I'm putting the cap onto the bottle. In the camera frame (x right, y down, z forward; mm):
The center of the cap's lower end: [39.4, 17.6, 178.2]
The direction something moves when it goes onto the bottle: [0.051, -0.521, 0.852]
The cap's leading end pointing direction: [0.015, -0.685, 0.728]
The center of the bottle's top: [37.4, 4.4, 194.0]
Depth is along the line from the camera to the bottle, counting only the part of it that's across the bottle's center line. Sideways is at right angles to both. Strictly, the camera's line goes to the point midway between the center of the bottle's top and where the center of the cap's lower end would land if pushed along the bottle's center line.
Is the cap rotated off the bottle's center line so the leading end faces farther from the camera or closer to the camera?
Closer
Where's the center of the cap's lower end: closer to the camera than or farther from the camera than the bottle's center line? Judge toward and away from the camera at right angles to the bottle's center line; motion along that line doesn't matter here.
Farther
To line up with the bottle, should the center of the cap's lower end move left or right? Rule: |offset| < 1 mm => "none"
Left
